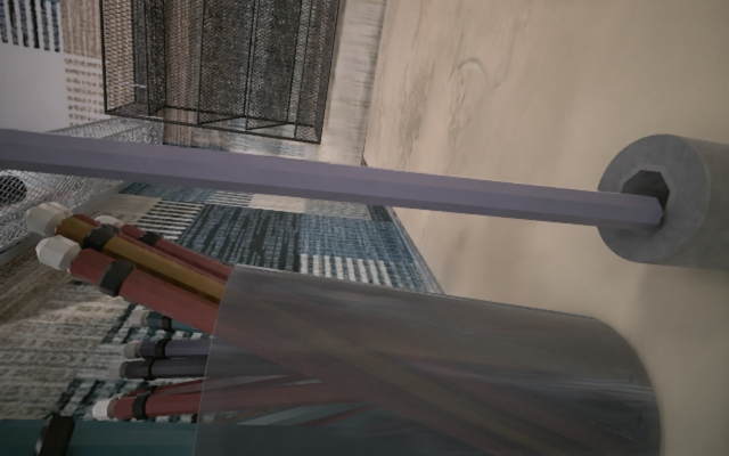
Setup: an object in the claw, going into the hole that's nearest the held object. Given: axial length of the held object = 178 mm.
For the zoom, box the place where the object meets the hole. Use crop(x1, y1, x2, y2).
crop(479, 90, 729, 340)
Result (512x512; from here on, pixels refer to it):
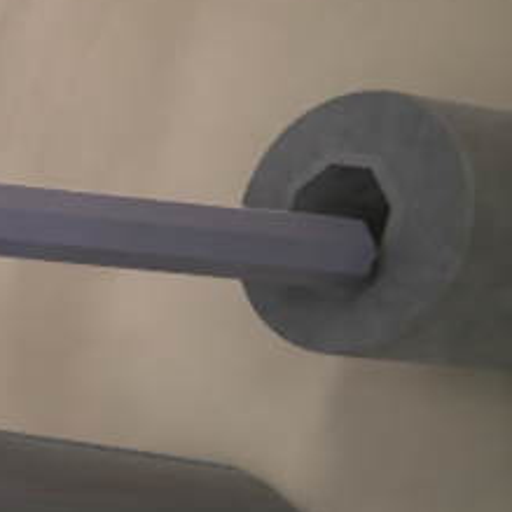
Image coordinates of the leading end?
[350, 253]
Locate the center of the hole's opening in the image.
[333, 222]
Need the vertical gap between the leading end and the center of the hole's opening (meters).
0.0014 m
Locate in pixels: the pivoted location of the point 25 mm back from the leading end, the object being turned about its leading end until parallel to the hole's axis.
[118, 224]
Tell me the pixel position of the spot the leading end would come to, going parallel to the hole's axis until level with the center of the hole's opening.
[362, 255]
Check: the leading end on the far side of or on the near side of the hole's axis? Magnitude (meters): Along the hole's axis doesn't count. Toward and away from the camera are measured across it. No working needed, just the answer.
near side, 0.0041 m
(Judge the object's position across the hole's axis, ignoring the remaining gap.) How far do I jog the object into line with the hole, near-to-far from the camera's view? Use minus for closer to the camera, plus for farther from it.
+4.1 mm
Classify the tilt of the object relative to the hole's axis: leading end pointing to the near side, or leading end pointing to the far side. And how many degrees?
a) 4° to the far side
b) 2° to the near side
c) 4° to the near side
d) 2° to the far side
c
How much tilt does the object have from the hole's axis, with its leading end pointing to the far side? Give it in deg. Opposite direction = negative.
-4
